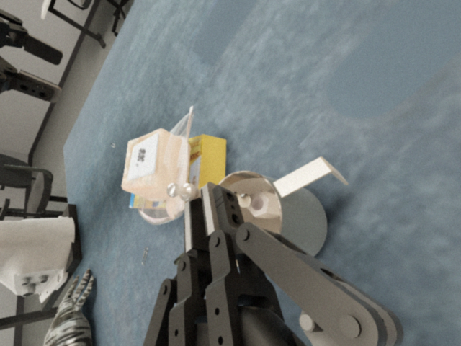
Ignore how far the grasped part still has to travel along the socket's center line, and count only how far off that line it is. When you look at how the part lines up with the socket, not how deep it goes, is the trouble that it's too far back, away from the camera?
Yes
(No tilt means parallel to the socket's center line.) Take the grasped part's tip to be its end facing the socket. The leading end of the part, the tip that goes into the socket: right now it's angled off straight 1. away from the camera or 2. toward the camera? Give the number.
1
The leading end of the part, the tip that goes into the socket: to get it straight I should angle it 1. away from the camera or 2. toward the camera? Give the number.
2
